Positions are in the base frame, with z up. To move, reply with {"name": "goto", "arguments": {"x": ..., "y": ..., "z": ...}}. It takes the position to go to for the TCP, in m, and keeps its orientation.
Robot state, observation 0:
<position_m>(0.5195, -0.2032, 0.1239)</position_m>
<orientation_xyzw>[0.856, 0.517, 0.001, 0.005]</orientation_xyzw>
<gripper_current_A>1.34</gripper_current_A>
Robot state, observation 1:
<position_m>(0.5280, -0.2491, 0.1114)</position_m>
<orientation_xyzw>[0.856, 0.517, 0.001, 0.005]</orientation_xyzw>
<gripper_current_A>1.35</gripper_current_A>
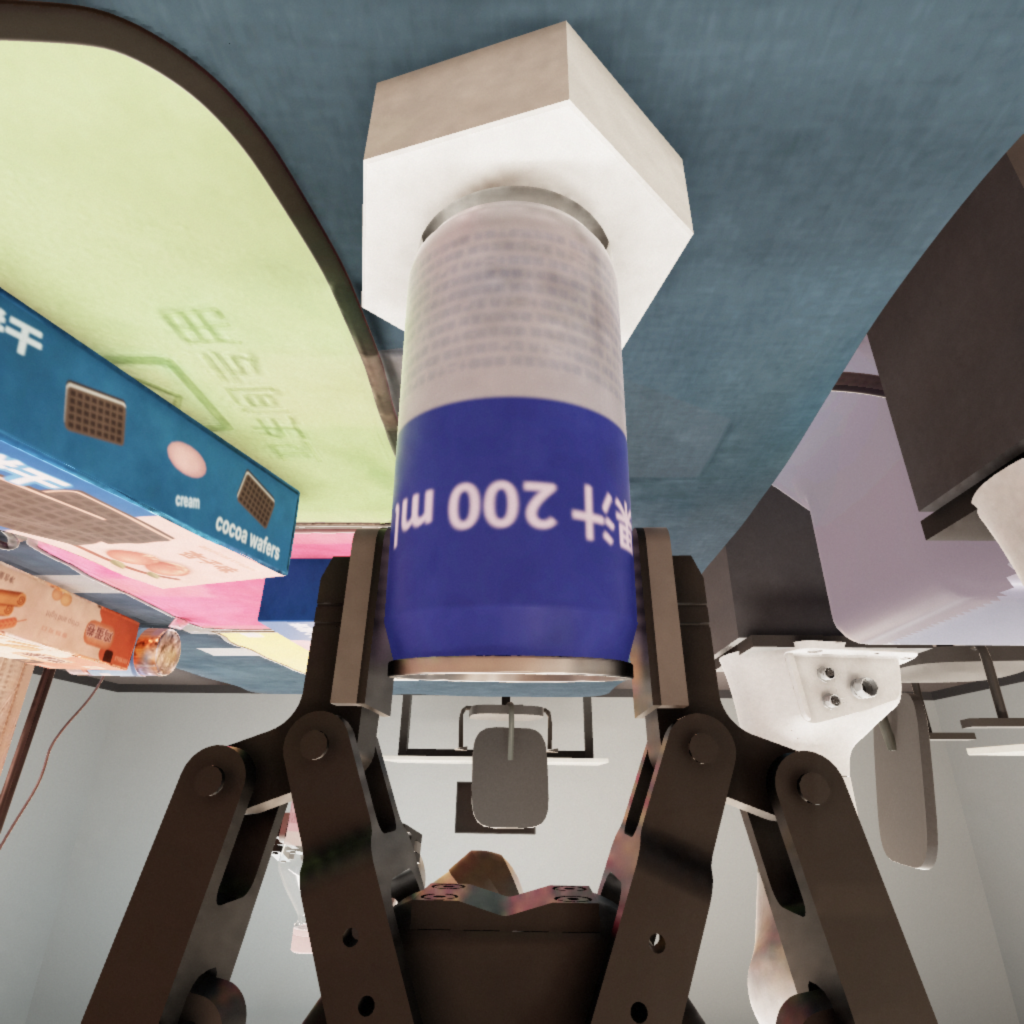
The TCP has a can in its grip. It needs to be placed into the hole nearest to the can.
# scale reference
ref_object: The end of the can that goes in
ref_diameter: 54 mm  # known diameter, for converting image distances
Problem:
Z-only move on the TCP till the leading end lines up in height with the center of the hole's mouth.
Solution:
{"name": "goto", "arguments": {"x": 0.5280, "y": -0.2491, "z": 0.1056}}
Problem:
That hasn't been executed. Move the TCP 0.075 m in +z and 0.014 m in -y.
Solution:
{"name": "goto", "arguments": {"x": 0.5280, "y": -0.2631, "z": 0.1864}}
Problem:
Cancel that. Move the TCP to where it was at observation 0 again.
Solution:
{"name": "goto", "arguments": {"x": 0.5195, "y": -0.2032, "z": 0.1239}}
